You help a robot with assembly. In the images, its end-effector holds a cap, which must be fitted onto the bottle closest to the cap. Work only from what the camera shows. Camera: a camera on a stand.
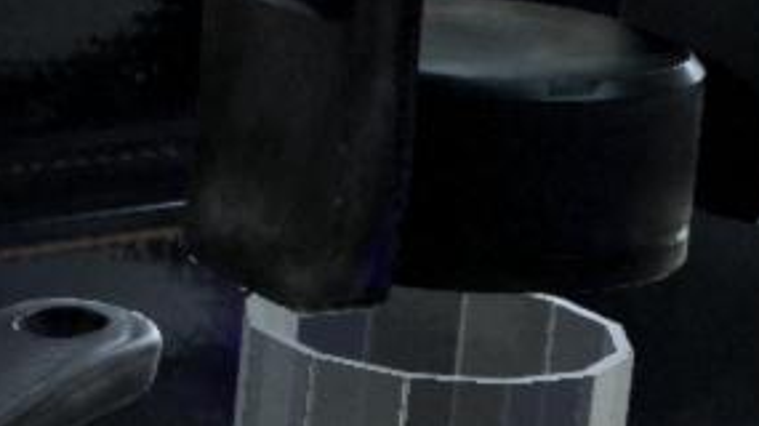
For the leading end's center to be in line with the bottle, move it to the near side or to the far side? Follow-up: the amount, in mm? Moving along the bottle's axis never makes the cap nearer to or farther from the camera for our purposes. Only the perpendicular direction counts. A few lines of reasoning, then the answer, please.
Leading end at (457, 250), bottle at (439, 325)
Gap along the axis ≈ 5.9 mm
Pushed straight on, it lands at (450, 313)
Its miss has a component of 13.2 px to the far side
Scale that way ≈ 2.99 px/mm
Offset = 13.2 / 2.99 = 4.4 mm
So: 4.4 mm to the near side
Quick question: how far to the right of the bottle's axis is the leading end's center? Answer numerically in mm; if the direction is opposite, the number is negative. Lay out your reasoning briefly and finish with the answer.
Leading end at (457, 250), bottle at (439, 325)
Gap along the axis ≈ 5.9 mm
Pushed straight on, it lands at (450, 313)
Its miss has a component of 10.2 px right
Scale that way ≈ 11.3 px/mm
Offset = 10.2 / 11.3 = 0.9 mm
So: 0.9
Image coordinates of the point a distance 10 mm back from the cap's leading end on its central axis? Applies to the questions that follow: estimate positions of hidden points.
(467, 140)
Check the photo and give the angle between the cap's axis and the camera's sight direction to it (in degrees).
75
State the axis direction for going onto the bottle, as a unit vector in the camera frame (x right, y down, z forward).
[-0.08, 0.95, 0.29]
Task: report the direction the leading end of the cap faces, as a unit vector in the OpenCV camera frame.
[-0.07, 0.95, 0.29]
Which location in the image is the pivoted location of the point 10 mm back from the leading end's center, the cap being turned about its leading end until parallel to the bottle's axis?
(468, 140)
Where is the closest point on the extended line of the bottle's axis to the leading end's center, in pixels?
(445, 261)
